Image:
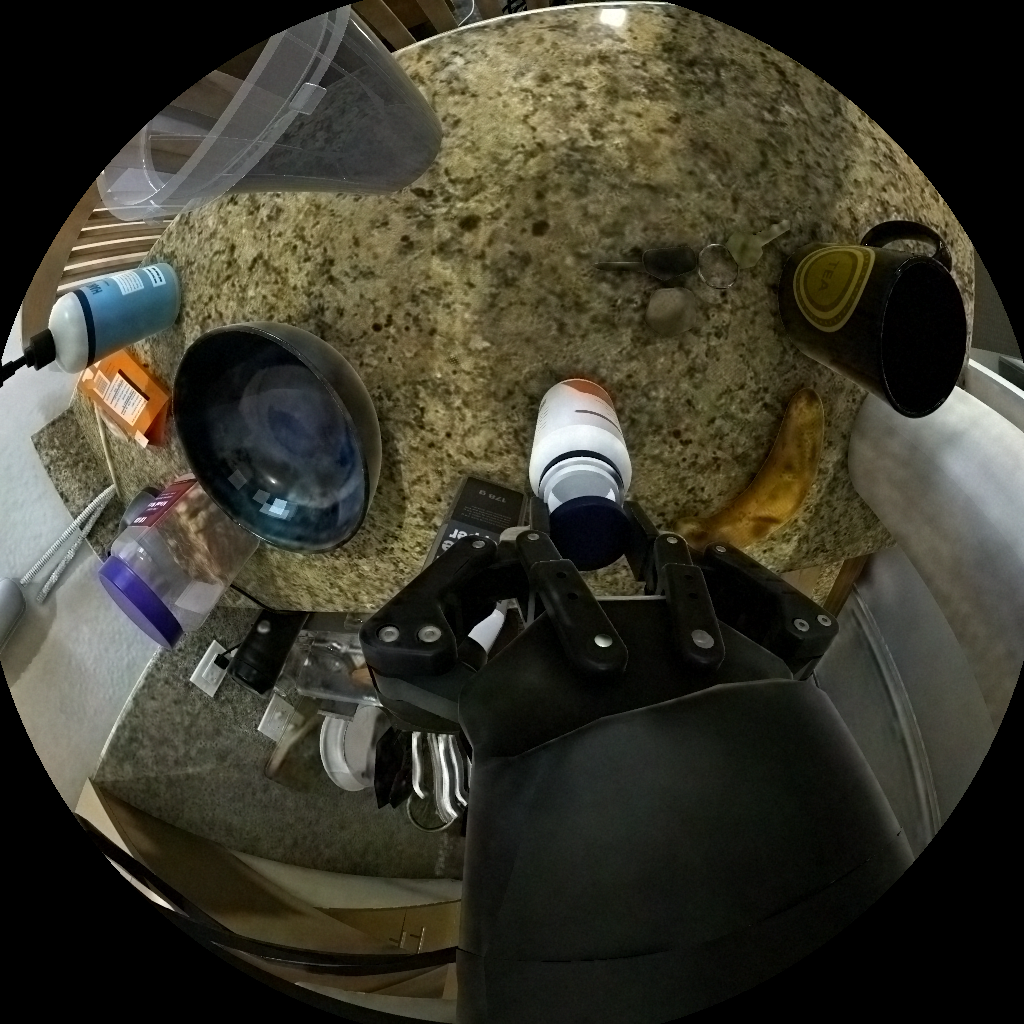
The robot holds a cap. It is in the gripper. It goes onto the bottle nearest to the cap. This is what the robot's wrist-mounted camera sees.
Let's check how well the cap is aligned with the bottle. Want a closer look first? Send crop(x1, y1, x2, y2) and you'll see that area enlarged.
crop(500, 440, 690, 630)
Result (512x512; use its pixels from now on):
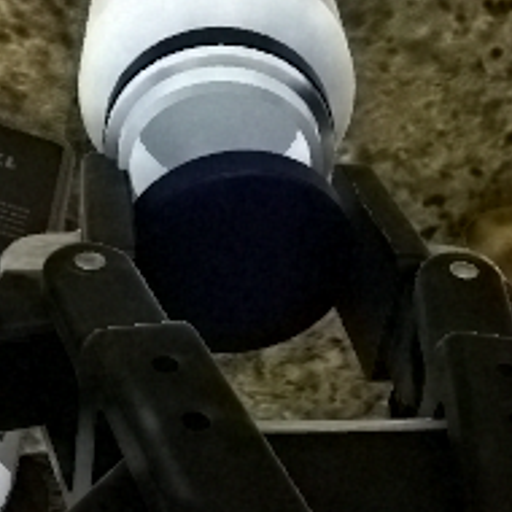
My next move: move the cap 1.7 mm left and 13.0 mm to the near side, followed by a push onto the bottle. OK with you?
Not yet. Swing the cap's tail end 5° left, pivoting on its leading end. Then make that move, and push it straight on.
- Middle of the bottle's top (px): (220, 169)
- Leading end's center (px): (234, 246)
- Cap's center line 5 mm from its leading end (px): (237, 266)
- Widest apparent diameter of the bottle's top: 206 px
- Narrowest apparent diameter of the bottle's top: 167 px
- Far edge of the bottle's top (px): (224, 249)
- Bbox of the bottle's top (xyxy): [117, 80, 322, 248]
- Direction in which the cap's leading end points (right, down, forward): [0.03, -0.59, 0.80]
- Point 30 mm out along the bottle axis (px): (224, 299)
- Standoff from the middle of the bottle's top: 3.6 mm
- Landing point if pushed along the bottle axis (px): (233, 232)
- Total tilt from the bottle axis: 6°
